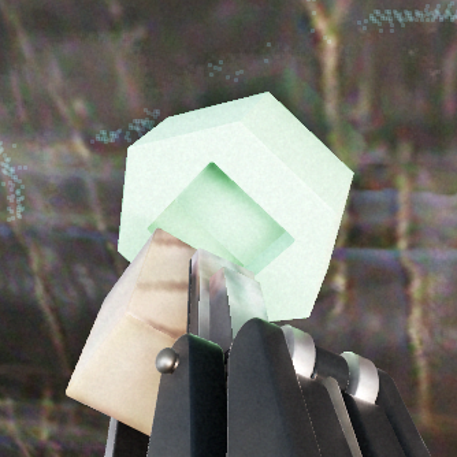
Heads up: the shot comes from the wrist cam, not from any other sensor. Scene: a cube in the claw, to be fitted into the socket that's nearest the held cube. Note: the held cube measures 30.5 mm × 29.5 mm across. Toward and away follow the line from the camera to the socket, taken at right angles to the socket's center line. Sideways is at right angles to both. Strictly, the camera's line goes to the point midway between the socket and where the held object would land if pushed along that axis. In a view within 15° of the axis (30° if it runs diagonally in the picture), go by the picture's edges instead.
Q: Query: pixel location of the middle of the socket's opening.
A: (218, 234)

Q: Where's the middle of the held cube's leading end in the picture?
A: (176, 289)

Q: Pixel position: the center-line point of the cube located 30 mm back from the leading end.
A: (154, 371)

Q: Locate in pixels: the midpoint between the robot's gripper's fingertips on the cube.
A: (185, 316)

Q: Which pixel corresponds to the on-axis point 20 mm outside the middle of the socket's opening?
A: (191, 271)

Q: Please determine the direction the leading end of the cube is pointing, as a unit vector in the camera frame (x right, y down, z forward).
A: [0.05, -0.44, 0.90]

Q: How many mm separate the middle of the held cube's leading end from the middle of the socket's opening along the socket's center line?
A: 18.6 mm

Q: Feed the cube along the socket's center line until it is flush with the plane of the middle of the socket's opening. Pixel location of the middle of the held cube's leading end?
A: (202, 254)

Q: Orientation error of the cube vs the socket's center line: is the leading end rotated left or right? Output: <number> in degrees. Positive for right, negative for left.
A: -14

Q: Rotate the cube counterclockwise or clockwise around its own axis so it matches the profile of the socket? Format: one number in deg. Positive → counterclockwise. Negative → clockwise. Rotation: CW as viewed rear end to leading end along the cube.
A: -6

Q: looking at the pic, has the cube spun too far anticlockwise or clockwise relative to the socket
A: anticlockwise

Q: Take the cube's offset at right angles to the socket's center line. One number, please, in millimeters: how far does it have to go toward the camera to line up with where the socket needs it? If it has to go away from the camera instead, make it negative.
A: +9.6 mm

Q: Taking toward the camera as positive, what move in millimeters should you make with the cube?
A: 9.6 mm

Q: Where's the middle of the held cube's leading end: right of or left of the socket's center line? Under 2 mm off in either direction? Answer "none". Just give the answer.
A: none

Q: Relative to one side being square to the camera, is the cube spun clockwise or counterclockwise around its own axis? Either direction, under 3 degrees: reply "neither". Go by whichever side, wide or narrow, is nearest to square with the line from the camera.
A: Clockwise

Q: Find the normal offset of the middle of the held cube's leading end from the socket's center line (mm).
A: 9.6 mm
